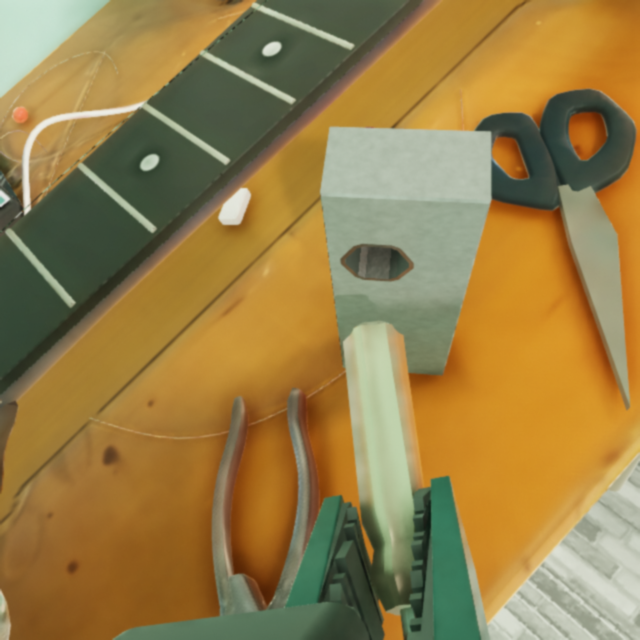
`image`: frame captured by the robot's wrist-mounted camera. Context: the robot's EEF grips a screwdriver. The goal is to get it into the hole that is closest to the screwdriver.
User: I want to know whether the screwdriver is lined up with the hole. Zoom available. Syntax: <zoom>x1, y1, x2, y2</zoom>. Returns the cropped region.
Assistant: <zoom>210, 110, 590, 490</zoom>
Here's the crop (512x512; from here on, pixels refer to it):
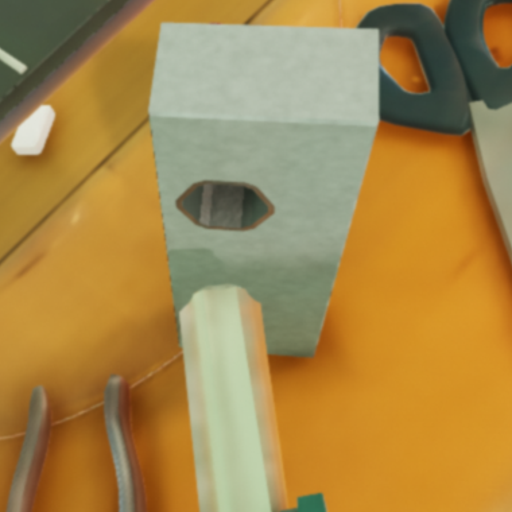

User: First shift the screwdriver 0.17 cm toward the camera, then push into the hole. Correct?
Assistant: No. Swing the screwdriver's tail end 10.3° left and 11.8° away from the camera, pivoting on its leading end. Then make that move, and guide it straight in.

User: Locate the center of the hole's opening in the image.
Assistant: [225, 206]

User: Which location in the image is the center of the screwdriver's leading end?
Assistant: [218, 298]

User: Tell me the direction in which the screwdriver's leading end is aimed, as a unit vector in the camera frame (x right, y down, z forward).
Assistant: [-0.06, -0.79, 0.61]

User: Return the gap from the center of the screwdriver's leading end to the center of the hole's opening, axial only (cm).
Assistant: 2.00 cm

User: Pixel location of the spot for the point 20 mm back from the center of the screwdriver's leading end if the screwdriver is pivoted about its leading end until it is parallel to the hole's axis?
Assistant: [209, 395]

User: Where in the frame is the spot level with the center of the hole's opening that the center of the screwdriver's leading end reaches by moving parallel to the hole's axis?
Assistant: [226, 211]

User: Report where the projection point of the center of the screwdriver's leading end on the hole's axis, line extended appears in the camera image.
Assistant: [217, 294]
